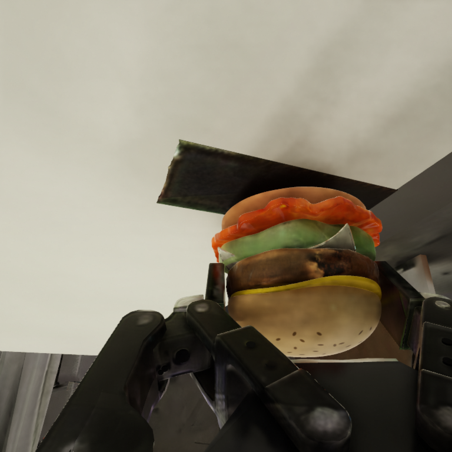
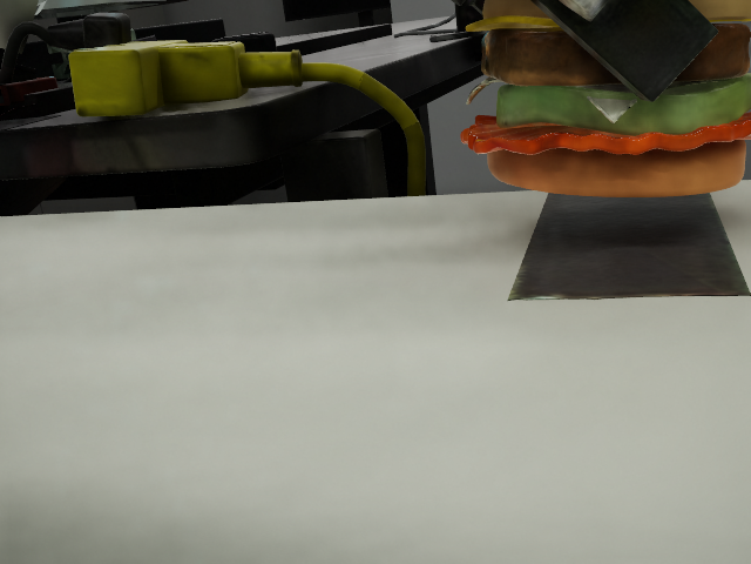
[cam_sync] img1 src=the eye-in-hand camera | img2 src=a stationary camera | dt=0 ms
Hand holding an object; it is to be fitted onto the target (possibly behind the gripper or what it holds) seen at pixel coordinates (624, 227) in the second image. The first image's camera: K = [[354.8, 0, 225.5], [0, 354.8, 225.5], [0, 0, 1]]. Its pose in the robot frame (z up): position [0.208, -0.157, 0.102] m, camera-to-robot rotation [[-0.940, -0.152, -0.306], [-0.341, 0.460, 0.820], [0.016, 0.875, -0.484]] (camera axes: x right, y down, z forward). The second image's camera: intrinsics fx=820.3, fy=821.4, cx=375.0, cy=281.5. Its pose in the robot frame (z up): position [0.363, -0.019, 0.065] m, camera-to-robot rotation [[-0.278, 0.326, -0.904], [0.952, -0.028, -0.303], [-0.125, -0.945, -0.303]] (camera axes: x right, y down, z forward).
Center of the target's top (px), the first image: (275, 196)
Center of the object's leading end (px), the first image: (289, 219)
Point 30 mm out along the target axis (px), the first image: (280, 249)
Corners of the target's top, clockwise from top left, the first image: (178, 139), (398, 189), (337, 234), (156, 203)
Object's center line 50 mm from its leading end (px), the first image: (300, 322)
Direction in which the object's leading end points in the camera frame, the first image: [-0.03, -0.92, 0.40]
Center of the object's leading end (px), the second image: (610, 174)
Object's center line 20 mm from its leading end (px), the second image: (614, 102)
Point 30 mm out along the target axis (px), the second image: (621, 120)
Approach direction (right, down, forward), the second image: [0.12, 0.94, 0.30]
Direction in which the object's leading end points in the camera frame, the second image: [0.03, 0.96, 0.29]
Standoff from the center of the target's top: 14 mm
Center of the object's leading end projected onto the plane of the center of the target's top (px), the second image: (612, 223)
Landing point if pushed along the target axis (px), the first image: (287, 195)
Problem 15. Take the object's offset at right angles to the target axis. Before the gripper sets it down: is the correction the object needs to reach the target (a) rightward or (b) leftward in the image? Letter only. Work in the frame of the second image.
a
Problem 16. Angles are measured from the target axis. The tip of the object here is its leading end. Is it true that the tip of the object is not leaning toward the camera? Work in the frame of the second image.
No
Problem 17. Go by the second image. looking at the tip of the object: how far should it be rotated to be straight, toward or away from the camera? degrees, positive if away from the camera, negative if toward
+2°
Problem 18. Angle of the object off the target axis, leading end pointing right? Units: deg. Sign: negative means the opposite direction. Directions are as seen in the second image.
-5
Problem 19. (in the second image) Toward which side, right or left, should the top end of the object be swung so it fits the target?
left
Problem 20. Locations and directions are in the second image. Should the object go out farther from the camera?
No
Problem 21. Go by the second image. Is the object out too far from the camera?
Yes
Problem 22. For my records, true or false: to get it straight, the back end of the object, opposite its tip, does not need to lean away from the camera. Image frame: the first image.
True
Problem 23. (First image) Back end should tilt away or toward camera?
toward
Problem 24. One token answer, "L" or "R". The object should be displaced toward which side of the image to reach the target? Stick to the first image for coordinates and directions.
L
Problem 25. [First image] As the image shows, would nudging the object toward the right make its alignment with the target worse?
Yes
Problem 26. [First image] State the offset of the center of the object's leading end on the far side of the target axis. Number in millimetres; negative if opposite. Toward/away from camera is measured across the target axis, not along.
0
